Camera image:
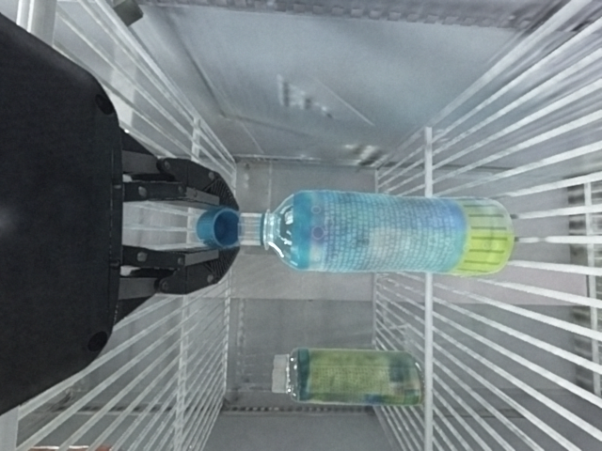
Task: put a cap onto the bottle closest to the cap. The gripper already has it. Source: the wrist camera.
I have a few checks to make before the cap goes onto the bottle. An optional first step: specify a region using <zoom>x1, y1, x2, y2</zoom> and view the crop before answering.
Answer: <zoom>170, 180, 270, 280</zoom>
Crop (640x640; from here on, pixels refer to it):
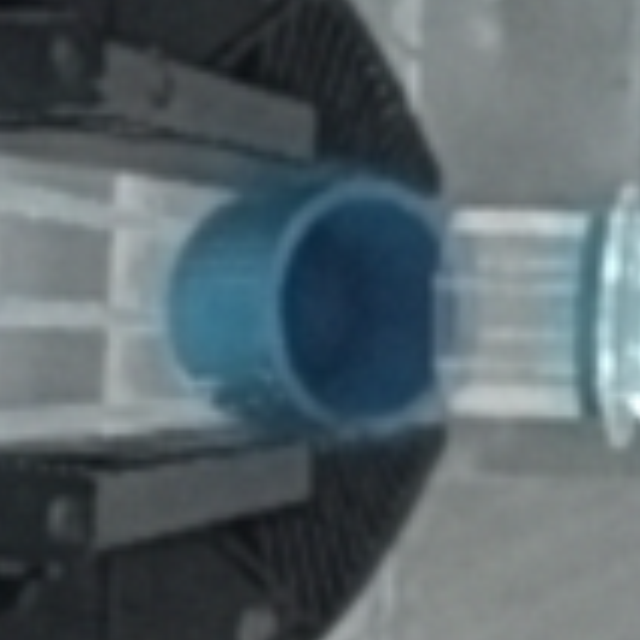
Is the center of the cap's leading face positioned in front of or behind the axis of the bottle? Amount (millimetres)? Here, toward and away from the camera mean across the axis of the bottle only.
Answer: Can't tell exactly from this view: somewhere between 10.0 mm in front and 4.0 mm behind. I'd look again from closer, or from another side.
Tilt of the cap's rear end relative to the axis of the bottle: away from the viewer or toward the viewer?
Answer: away
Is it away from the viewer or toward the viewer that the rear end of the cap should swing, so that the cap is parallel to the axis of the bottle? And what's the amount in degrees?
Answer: toward, 32°
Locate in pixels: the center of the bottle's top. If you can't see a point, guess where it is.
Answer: x=459, y=310
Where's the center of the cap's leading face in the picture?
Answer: x=374, y=308
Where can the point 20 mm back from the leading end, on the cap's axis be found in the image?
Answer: x=267, y=307
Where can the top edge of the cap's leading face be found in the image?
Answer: x=378, y=180
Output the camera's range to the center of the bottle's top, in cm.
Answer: 18.0 cm
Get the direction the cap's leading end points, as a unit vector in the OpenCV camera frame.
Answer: [0.87, 0.00, -0.50]
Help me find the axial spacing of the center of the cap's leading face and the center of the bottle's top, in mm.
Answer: 9.7 mm
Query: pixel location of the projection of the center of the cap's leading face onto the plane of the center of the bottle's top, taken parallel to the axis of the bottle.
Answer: x=454, y=311
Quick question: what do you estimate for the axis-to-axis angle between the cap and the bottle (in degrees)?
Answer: 32°
